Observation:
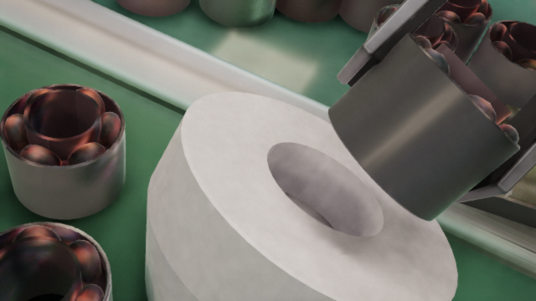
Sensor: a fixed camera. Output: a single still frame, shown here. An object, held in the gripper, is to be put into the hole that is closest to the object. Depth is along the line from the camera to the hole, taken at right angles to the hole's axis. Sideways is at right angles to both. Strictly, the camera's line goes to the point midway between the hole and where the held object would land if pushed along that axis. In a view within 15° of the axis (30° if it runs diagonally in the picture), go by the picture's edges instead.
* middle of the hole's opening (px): x=326, y=186
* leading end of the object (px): x=379, y=163
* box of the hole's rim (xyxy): [267, 142, 383, 236]
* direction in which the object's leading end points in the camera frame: [-0.68, 0.66, 0.32]
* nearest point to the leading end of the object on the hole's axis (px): x=363, y=136
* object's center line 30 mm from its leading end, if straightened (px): x=441, y=83
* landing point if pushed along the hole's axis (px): x=340, y=214
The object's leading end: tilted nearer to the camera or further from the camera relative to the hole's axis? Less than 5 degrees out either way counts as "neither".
nearer
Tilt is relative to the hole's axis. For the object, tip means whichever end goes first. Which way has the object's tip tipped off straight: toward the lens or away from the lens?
Toward the lens, by 9.3°.
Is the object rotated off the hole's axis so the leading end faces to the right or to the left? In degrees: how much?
left, 10.9 degrees
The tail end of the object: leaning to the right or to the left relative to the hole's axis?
right
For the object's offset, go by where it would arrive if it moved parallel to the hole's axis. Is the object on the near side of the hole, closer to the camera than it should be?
Yes
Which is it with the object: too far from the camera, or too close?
Too close to the camera, 10.6 mm.
